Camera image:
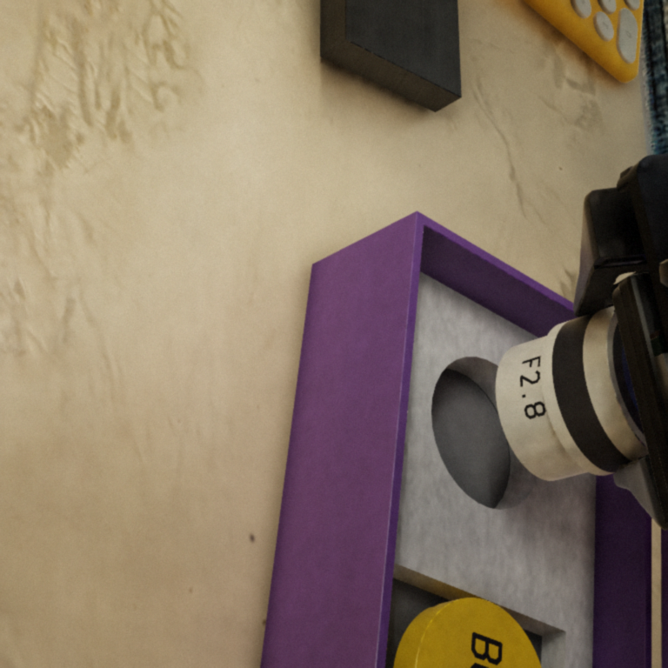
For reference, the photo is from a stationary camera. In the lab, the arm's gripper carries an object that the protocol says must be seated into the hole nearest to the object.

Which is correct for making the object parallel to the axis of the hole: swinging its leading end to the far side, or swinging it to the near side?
far side
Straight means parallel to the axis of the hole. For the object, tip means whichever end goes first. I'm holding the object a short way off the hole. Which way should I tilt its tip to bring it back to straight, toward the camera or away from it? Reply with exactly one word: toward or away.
away
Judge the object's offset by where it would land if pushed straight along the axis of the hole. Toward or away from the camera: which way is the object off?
Toward the camera
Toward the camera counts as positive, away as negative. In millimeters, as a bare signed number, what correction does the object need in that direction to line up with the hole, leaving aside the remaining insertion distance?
-4
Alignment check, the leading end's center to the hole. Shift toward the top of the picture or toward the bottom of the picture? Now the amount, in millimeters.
down, 1 mm
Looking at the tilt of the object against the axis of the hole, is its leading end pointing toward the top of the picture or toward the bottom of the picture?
up
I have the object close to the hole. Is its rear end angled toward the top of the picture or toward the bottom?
Bottom
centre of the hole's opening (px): (487, 431)
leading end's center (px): (536, 412)
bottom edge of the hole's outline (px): (513, 507)
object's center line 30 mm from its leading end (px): (609, 391)
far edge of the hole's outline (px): (534, 416)
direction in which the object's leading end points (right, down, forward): [-0.74, 0.27, 0.61]
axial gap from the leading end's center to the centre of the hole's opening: 27 mm
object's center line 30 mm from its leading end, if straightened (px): (603, 389)
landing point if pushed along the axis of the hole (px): (479, 431)
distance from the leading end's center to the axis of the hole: 4 mm
